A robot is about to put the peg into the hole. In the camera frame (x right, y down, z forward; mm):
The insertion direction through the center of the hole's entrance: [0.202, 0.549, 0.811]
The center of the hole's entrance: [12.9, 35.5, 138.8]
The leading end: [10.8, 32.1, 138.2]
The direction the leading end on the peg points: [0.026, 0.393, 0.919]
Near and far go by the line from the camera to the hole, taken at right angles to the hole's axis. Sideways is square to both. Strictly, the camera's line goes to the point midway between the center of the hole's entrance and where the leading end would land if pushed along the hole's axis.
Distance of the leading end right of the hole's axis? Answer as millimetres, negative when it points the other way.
-0.8

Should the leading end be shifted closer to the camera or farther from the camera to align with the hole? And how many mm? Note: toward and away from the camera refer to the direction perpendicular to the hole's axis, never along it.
2.9 mm closer

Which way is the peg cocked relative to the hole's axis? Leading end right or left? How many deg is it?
6.3 deg left

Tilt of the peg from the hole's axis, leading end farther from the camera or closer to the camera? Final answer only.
Farther
